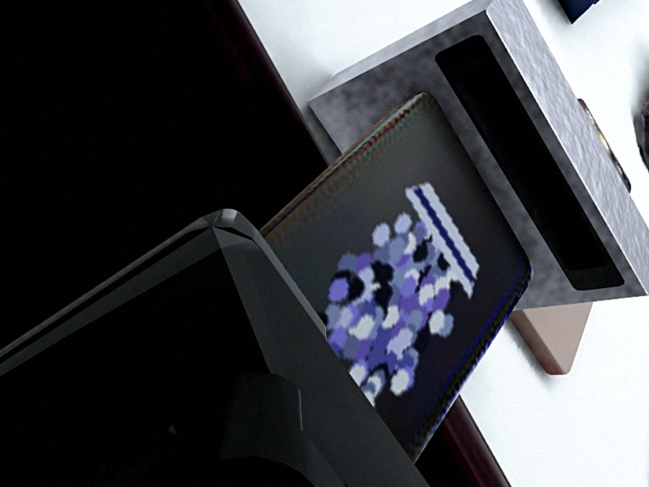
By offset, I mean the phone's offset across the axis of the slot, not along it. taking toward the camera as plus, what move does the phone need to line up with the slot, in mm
+8.8 mm
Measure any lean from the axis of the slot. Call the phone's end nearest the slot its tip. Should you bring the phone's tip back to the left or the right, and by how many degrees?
The left, 6.1°
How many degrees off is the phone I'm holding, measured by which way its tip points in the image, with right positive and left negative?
6.1°
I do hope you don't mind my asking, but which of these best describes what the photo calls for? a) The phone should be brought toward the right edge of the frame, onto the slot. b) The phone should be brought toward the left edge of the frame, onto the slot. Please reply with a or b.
a
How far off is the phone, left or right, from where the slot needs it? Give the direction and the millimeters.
14.4 mm left
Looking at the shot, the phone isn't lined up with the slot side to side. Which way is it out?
Left
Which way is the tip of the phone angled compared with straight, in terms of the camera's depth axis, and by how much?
Toward the camera, 2.1°
